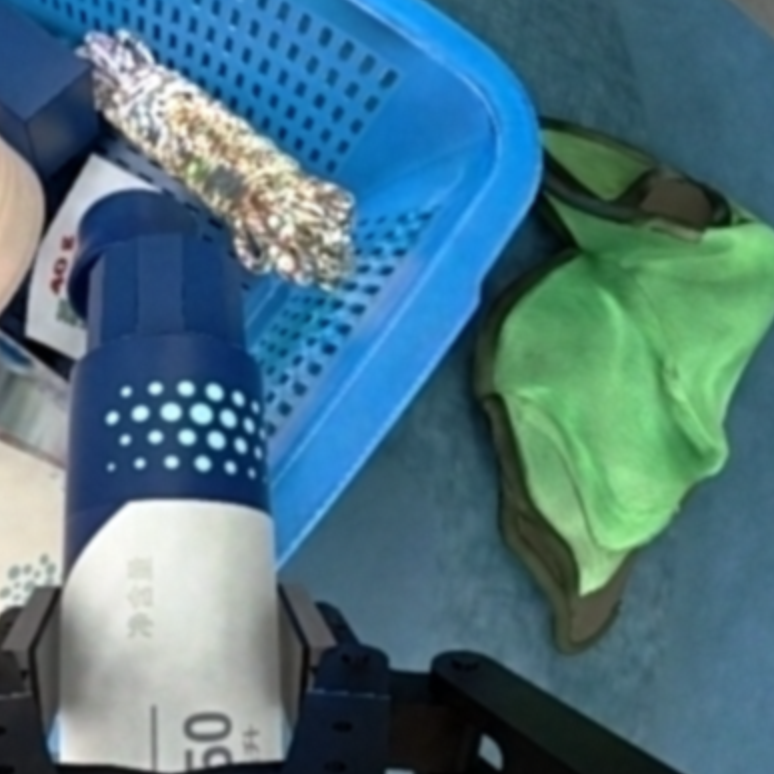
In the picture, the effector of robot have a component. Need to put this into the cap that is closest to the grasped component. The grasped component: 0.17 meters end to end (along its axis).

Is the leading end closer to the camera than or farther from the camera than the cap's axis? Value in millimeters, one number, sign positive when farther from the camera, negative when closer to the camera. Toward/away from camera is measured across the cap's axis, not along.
-37.0
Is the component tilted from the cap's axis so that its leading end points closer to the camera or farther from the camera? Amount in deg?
13° closer
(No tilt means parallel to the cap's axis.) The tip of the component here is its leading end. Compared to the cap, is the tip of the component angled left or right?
Left.
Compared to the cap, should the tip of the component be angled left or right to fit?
Right.
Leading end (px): [166, 279]
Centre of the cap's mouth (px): [134, 295]
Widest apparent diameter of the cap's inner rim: 123 px
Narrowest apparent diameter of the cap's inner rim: 88 px
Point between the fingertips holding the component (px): [169, 631]
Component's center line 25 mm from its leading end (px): [166, 359]
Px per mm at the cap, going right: 2.9
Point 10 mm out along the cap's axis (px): [132, 315]
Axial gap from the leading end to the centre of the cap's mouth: 31.0 mm
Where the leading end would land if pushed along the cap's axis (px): [169, 212]
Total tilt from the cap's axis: 13°
